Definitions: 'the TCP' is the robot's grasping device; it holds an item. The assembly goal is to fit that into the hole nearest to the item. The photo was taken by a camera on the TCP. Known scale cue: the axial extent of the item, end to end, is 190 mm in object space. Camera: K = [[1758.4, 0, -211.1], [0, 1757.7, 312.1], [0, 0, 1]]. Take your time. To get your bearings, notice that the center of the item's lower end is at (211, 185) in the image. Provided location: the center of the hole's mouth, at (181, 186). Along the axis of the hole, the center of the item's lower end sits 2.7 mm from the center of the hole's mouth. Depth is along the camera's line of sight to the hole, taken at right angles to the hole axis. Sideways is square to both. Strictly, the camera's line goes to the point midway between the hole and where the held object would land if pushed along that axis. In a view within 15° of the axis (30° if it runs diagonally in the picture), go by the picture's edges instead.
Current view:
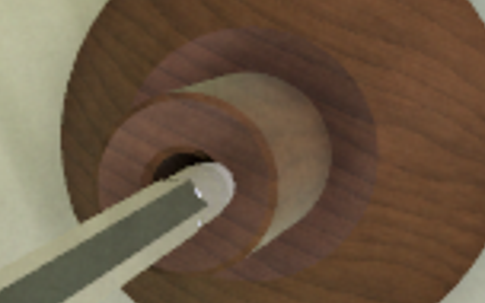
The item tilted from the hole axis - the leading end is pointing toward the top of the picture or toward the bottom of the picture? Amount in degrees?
1.3° up

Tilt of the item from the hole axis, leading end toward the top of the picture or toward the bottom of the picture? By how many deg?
1.3° up

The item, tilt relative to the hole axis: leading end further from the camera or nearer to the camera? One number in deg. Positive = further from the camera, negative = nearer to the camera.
1.2

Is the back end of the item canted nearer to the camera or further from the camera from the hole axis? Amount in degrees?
1.2° nearer

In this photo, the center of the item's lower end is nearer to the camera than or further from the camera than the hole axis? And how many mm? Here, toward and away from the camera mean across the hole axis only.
5 mm nearer

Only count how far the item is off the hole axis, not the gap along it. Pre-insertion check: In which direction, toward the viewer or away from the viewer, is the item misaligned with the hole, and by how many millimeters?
Toward the viewer, 5 mm

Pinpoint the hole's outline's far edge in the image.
(149, 202)

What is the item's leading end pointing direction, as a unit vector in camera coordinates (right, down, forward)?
[0.43, -0.20, 0.88]

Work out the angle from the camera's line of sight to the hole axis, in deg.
16.7

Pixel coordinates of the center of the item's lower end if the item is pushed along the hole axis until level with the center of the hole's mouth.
(216, 183)

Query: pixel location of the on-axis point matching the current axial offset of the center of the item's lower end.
(176, 189)
